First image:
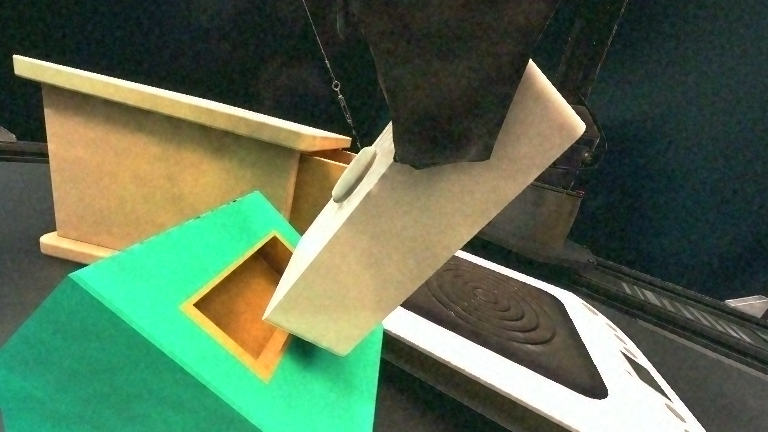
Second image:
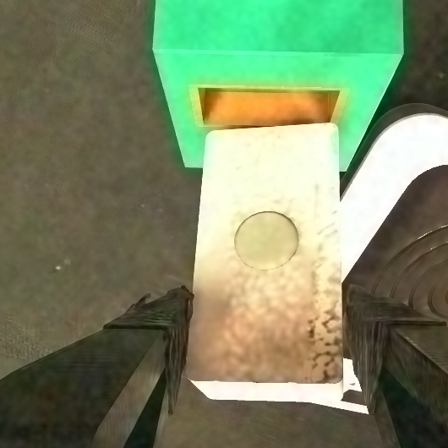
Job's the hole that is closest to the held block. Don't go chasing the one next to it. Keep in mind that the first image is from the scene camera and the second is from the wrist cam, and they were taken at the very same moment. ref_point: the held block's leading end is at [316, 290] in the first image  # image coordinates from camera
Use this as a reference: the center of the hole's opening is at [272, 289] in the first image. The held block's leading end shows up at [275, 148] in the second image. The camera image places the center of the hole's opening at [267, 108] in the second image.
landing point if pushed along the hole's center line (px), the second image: [275, 122]

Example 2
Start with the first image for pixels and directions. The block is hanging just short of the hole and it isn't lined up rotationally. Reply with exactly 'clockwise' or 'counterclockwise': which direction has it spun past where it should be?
counterclockwise

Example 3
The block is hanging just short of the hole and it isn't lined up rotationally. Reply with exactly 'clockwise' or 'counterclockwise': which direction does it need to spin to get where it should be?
clockwise
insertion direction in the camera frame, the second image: [0.04, -0.98, 0.18]
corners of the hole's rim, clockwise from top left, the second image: [197, 87], [340, 90], [328, 127], [203, 124]

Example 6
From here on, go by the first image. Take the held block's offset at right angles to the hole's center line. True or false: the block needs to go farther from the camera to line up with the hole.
False

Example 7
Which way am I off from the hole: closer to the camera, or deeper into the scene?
Deeper into the scene.
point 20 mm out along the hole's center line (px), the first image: [322, 251]
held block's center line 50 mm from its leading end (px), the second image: [269, 312]
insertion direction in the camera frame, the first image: [-0.78, 0.57, 0.26]

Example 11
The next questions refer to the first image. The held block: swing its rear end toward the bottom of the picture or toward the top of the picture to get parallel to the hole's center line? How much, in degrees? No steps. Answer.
down, 11.7 degrees

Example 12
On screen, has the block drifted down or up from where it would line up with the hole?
Down

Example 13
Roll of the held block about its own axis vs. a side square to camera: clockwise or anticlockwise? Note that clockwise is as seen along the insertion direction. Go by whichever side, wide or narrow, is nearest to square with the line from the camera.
anticlockwise
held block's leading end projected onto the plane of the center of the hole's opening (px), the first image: [297, 303]

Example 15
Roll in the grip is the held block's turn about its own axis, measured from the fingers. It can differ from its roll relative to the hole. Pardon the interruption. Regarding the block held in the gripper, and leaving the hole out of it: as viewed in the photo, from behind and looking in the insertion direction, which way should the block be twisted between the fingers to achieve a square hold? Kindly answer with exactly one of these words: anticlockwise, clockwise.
clockwise

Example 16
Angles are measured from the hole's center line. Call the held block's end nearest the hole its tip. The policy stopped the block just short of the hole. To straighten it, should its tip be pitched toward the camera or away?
Its tip should be pitched toward the camera.

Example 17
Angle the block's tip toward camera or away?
toward
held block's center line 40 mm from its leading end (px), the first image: [405, 189]
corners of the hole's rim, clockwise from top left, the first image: [192, 304], [275, 234], [318, 280], [268, 371]
